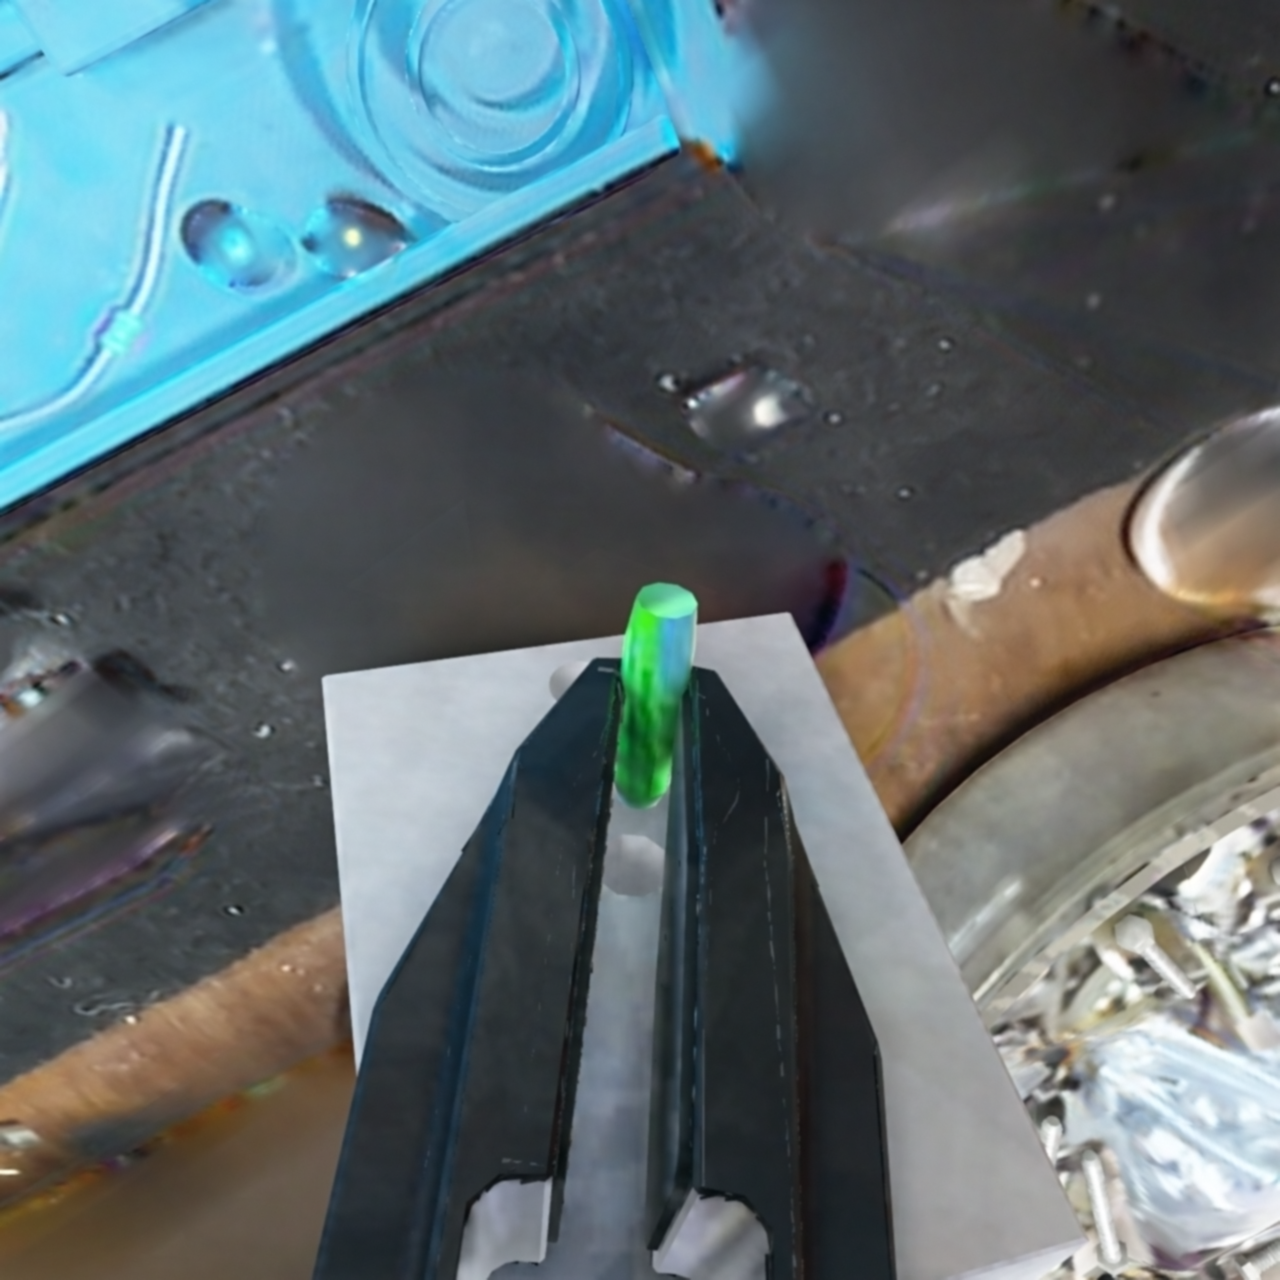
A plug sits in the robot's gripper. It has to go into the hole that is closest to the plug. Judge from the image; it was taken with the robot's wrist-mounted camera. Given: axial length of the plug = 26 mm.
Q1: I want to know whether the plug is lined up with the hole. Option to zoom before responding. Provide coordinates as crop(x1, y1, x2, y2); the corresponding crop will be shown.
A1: crop(290, 550, 820, 1080)
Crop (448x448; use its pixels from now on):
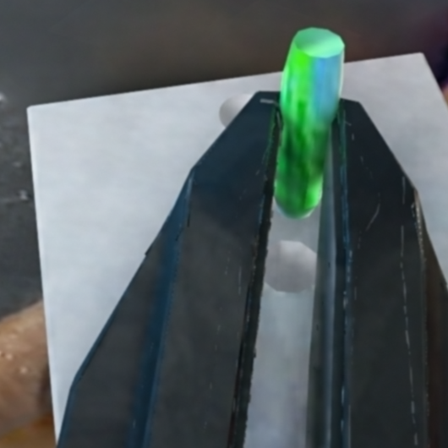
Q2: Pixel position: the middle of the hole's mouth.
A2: [289, 266]
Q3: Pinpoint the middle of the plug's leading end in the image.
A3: [294, 205]
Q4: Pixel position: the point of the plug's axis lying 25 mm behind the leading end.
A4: [321, 52]
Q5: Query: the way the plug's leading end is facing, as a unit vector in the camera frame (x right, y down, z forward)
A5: [-0.12, 0.79, 0.60]
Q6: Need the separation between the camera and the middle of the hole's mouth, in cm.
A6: 14.5 cm
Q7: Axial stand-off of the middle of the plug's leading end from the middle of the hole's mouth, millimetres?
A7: 23.0 mm
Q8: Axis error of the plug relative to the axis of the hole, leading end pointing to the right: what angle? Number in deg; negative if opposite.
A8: -2
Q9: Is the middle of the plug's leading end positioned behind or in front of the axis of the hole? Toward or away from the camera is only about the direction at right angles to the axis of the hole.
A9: in front
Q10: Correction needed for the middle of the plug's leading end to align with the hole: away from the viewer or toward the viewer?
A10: away
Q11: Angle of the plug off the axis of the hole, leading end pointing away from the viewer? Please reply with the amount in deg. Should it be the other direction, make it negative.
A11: -10
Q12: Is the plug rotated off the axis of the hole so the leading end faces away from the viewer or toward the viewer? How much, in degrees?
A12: toward, 10 degrees
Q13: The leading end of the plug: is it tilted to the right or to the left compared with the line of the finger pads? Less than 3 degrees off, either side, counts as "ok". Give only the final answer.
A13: ok
